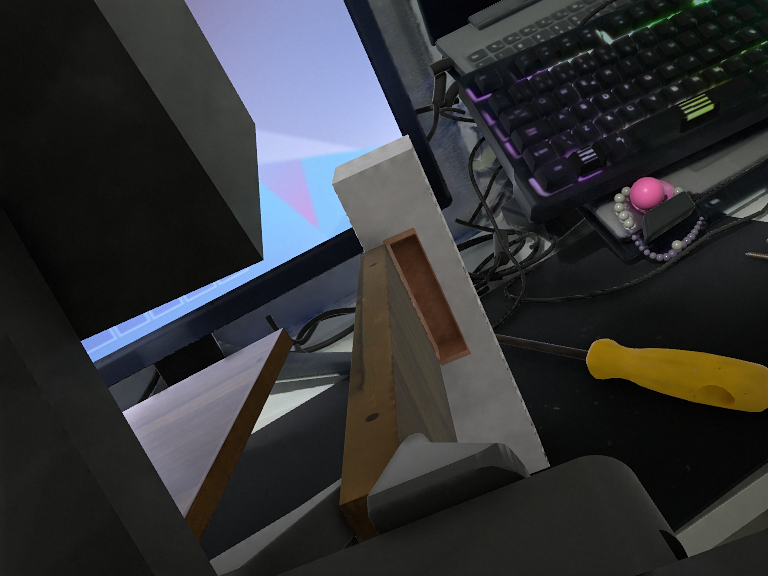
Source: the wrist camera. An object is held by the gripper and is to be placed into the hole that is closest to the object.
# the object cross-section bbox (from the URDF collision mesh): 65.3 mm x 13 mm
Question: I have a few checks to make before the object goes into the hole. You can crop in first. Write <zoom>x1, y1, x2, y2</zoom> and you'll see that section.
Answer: <zoom>150, 180, 520, 550</zoom>
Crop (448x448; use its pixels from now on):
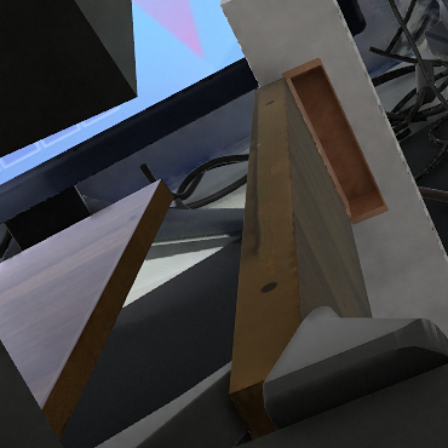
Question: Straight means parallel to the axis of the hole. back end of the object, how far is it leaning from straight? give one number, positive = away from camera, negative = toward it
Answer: -6°
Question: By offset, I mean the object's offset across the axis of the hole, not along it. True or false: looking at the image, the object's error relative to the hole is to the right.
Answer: False
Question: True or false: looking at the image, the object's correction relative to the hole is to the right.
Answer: True
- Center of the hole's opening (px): (336, 144)
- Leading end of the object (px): (303, 156)
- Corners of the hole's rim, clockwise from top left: (285, 79), (321, 64), (384, 205), (351, 218)
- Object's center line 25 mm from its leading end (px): (305, 177)
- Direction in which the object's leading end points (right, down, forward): [-0.01, -0.28, 0.96]
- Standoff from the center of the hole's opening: 10 mm
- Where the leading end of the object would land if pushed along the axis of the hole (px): (302, 147)
